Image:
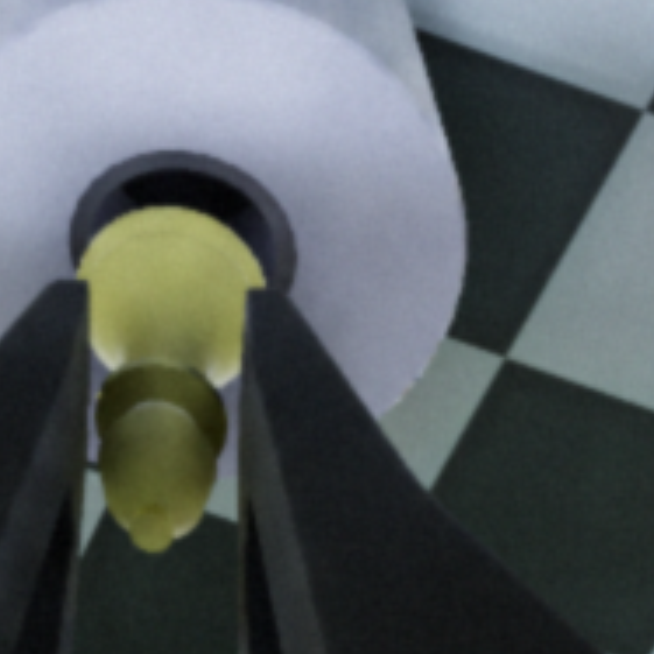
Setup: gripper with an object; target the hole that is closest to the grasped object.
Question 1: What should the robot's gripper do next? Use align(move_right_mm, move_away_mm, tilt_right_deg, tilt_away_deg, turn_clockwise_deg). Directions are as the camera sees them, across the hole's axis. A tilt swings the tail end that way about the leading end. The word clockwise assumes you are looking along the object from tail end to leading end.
align(0.7, 0.2, -1, 6, 0)

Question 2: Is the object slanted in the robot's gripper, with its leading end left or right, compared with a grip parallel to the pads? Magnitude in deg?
Left, 0.3°
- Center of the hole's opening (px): [182, 250]
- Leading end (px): [171, 291]
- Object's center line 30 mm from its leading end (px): [163, 506]
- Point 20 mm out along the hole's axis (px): [172, 388]
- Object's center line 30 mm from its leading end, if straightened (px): [152, 544]
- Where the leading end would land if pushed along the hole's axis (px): [175, 248]
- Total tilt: 5.9°
